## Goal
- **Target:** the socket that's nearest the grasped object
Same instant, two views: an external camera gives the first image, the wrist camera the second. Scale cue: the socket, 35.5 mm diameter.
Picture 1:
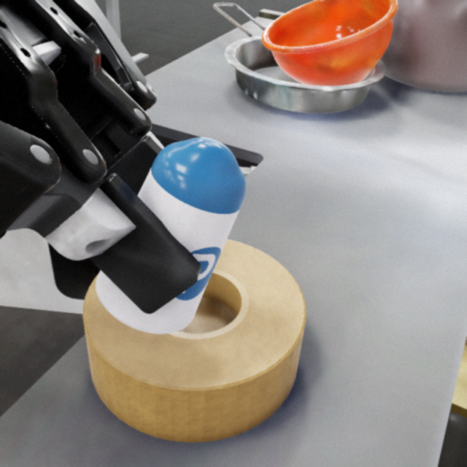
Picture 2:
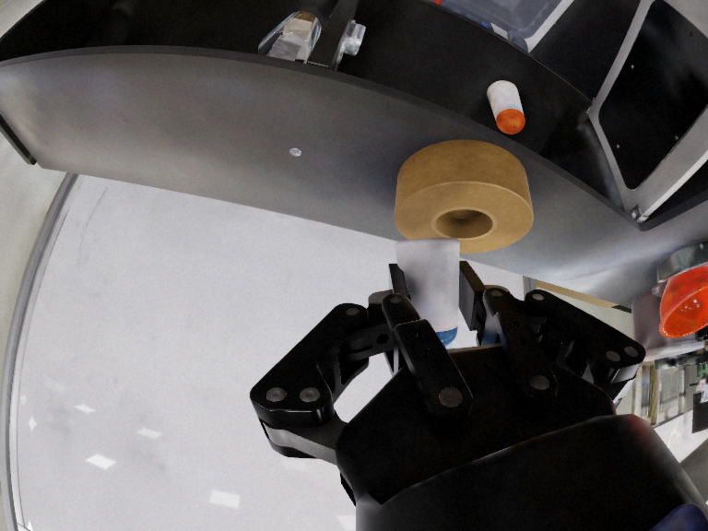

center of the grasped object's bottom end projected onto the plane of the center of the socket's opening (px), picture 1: (146, 340)
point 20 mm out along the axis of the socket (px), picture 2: (464, 255)
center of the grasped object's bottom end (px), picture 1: (144, 299)
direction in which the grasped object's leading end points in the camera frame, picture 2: [-0.05, -1.00, 0.01]

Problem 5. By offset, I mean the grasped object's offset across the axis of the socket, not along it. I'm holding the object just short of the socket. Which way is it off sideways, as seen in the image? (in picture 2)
Left.

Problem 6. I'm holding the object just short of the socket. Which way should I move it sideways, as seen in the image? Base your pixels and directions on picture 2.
Right.
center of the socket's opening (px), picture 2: (464, 225)
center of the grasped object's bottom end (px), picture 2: (427, 240)
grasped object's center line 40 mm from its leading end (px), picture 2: (430, 315)
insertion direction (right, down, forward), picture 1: [-0.05, 0.81, 0.59]
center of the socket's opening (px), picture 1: (196, 299)
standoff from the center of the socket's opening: 19.7 mm
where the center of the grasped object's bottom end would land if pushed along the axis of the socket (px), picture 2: (428, 209)
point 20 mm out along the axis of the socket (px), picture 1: (196, 259)

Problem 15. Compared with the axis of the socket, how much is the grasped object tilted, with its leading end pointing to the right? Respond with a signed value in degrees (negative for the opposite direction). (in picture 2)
-5

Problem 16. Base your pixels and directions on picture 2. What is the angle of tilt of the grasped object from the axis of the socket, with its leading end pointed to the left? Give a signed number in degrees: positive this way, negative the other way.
5

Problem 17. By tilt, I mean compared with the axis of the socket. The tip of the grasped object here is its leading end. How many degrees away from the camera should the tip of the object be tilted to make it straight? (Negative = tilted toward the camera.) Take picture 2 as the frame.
22°

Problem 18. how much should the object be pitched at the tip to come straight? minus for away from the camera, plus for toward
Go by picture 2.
-22°

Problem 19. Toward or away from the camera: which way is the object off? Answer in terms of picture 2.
Toward the camera

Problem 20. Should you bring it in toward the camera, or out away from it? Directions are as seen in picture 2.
Out away from it

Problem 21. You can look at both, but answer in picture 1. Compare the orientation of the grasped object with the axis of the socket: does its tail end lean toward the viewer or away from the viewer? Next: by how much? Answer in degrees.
away, 4°

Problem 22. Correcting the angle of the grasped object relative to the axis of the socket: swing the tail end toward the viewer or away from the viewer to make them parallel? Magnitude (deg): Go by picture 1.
toward, 4°
